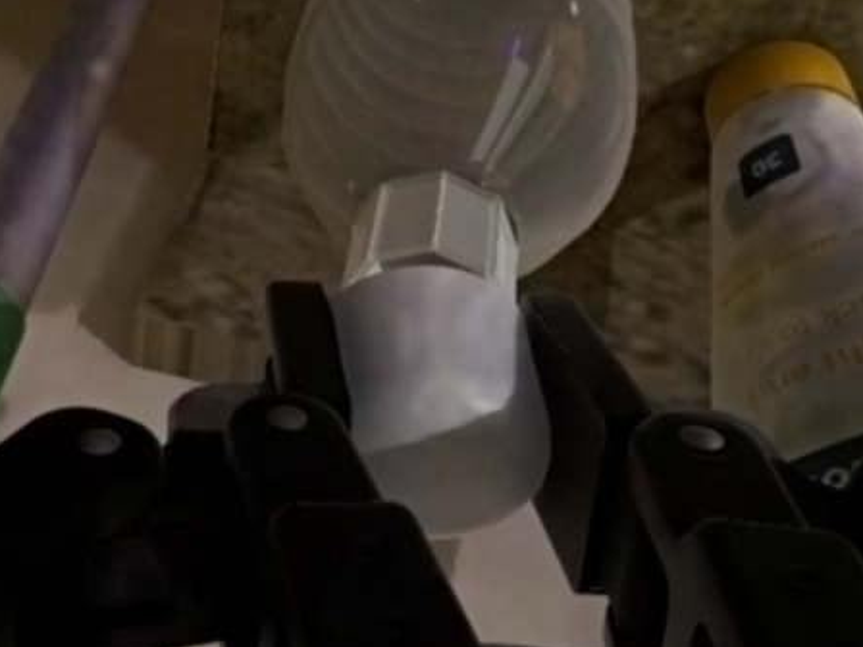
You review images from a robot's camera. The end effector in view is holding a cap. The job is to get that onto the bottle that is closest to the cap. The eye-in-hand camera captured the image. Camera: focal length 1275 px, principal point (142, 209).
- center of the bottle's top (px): (424, 313)
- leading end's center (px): (416, 345)
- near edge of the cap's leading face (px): (429, 262)
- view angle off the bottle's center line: 38 degrees
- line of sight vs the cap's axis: 45 degrees
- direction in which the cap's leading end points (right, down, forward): [0.05, -0.62, 0.79]
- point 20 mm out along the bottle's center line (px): (410, 412)
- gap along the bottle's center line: 0.7 cm
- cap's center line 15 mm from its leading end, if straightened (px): (405, 423)
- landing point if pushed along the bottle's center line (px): (420, 315)
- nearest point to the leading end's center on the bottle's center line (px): (420, 343)
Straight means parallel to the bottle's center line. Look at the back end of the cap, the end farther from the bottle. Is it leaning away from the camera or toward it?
Away
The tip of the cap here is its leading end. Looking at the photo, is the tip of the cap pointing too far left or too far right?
It's pointing too far left.
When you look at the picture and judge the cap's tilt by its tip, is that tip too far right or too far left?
The tip is too far left.
